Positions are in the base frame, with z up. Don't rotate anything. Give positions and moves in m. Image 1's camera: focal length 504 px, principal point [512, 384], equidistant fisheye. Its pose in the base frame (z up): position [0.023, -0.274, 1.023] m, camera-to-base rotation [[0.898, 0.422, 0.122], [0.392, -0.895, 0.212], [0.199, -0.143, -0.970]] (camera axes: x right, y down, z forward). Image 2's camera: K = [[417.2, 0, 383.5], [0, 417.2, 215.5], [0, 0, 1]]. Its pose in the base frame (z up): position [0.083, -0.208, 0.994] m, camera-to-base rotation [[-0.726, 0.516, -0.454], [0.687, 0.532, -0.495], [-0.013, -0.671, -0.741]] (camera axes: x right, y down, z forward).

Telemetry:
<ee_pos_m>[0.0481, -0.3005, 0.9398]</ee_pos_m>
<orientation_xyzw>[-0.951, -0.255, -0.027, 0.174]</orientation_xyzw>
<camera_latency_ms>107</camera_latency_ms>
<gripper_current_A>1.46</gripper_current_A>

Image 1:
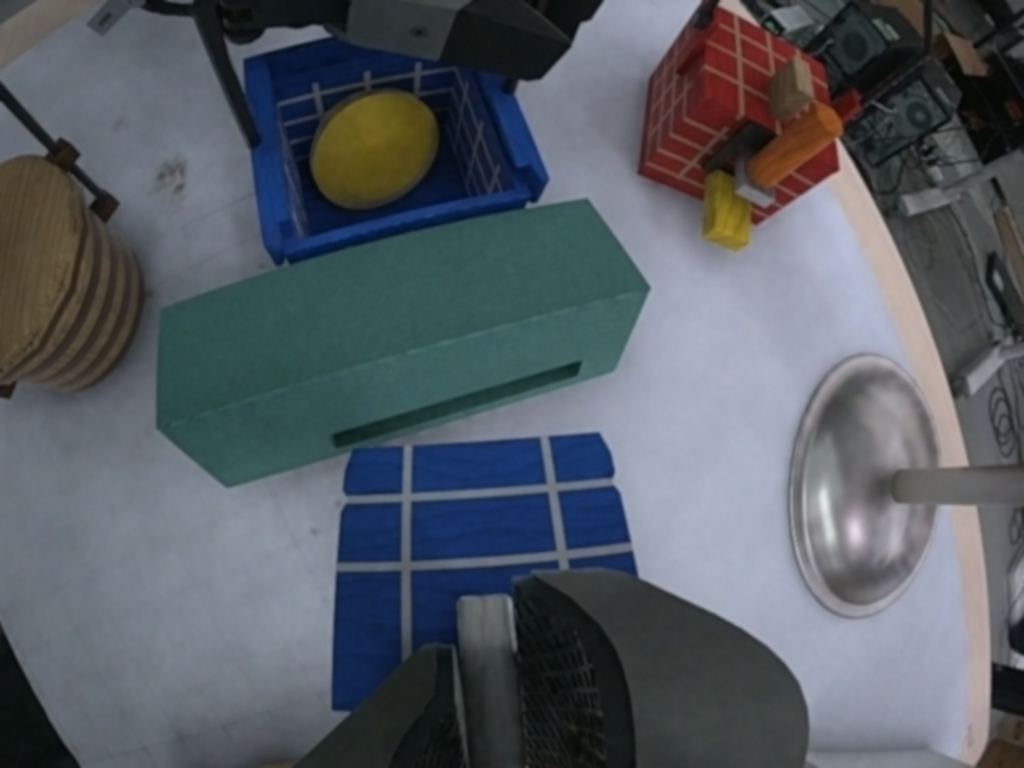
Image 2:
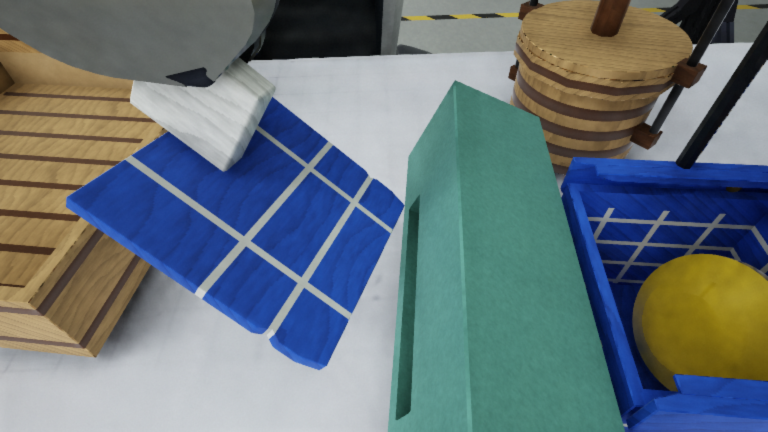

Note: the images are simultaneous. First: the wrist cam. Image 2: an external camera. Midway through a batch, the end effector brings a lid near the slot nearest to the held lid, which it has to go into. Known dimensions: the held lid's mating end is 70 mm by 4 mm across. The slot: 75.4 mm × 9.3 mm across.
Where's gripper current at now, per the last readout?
1.46 A
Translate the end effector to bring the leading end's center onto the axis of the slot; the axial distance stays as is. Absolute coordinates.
[0.0485, -0.3011, 0.9380]
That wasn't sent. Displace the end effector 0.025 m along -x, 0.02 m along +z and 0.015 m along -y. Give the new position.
[0.0231, -0.3155, 0.9598]
